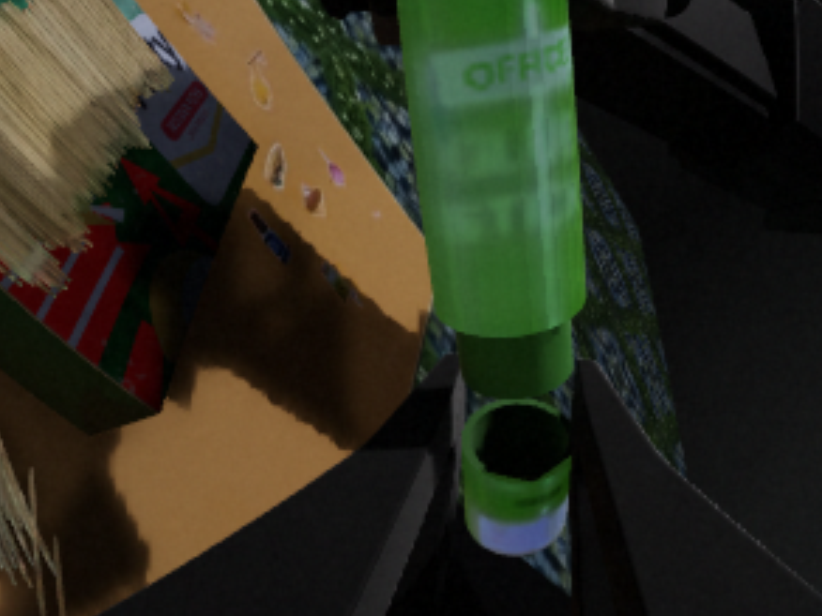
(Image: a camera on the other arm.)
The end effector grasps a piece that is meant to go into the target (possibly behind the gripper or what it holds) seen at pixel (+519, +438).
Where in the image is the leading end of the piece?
(516, 367)
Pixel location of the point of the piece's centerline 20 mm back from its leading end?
(503, 227)
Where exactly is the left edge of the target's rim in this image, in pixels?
(469, 436)
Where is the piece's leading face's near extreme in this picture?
(514, 400)
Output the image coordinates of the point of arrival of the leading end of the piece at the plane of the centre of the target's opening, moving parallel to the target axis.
(513, 480)
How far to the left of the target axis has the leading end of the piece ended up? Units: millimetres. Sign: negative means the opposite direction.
0.7
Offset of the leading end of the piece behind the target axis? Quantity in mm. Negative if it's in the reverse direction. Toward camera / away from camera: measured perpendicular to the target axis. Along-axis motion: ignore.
-8.8
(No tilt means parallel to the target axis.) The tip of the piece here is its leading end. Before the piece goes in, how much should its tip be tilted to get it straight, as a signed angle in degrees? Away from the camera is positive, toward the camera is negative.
+11.0°
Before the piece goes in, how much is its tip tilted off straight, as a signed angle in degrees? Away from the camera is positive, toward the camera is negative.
-11.0°
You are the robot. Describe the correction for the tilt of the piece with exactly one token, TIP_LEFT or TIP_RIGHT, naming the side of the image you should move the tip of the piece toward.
TIP_LEFT
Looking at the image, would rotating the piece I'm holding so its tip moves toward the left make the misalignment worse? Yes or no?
No
